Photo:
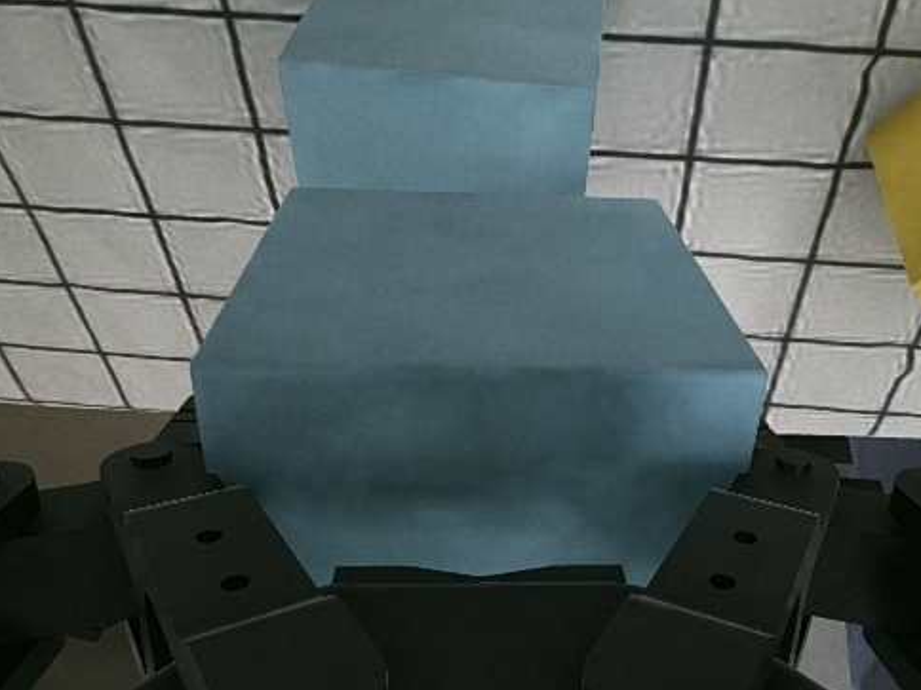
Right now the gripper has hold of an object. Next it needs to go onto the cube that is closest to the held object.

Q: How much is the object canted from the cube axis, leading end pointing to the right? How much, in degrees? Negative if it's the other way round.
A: -4.9
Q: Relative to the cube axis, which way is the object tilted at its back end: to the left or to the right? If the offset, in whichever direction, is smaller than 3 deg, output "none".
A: right
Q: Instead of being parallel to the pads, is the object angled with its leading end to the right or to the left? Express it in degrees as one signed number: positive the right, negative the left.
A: -0.9
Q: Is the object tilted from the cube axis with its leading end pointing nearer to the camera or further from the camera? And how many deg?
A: 19.5 deg further
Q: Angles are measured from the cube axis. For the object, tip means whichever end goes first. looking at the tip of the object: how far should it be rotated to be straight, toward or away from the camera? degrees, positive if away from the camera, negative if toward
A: -19.5°
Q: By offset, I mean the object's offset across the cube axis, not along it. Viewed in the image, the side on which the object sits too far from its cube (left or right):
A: Right
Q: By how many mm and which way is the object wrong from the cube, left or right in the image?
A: 15.3 mm right
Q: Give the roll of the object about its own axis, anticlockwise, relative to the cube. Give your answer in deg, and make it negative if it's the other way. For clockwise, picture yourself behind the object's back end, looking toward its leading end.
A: +0.1
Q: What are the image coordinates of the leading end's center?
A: (473, 356)
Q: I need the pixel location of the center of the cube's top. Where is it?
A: (439, 209)
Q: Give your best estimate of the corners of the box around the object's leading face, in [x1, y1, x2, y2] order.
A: [289, 184, 658, 492]
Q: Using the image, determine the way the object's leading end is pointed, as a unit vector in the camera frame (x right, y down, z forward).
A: [-0.08, -0.50, 0.86]
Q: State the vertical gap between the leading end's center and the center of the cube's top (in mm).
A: 48.7
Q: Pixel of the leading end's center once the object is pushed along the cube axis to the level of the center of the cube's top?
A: (501, 216)
